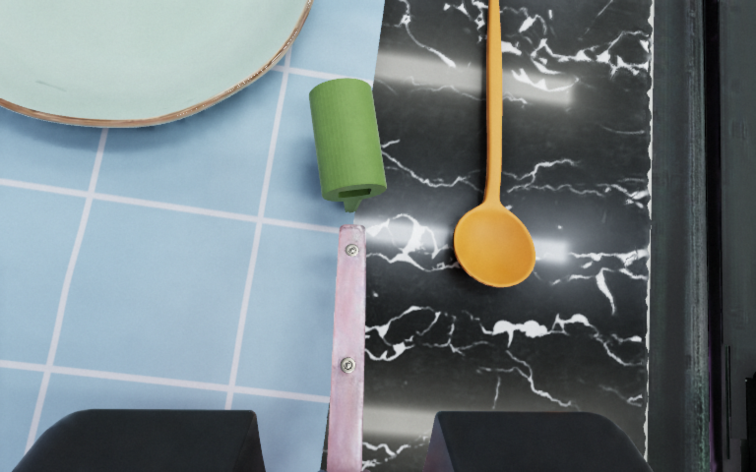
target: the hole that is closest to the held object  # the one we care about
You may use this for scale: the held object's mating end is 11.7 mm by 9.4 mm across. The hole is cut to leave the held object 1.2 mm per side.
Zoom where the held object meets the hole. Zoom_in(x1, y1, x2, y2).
zoom_in(280, 160, 470, 350)
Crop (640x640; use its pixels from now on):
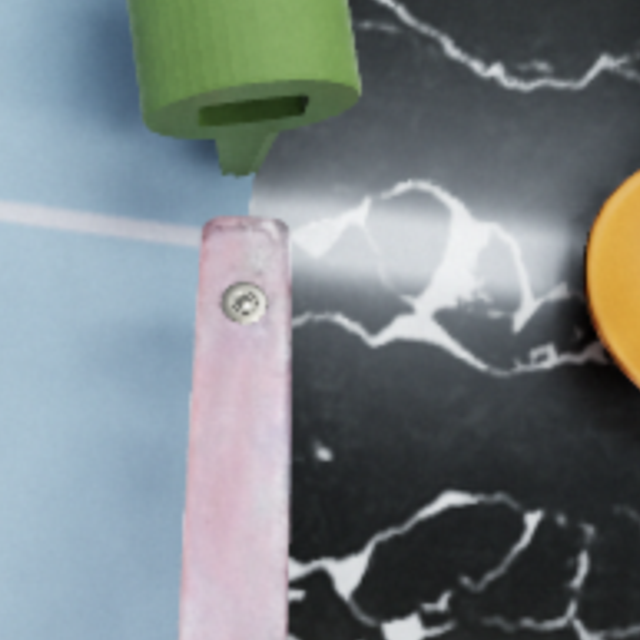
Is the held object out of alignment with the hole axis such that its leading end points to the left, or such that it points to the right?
Right
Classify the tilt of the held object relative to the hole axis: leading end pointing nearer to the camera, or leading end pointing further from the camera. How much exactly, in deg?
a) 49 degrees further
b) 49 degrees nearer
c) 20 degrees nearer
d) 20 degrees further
d
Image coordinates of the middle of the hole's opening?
[252, 111]
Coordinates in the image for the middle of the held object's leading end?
[246, 229]
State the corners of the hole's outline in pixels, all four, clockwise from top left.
[198, 106], [311, 92], [304, 116], [197, 128]
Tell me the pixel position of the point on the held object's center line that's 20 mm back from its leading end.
[241, 376]
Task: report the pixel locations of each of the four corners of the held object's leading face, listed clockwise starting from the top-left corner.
[203, 211], [290, 214], [288, 247], [204, 244]
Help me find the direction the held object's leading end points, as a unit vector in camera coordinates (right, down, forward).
[0.00, -0.88, 0.47]
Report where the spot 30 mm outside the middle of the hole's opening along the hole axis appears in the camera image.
[286, 344]
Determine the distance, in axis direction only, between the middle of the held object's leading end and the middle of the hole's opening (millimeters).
15.1
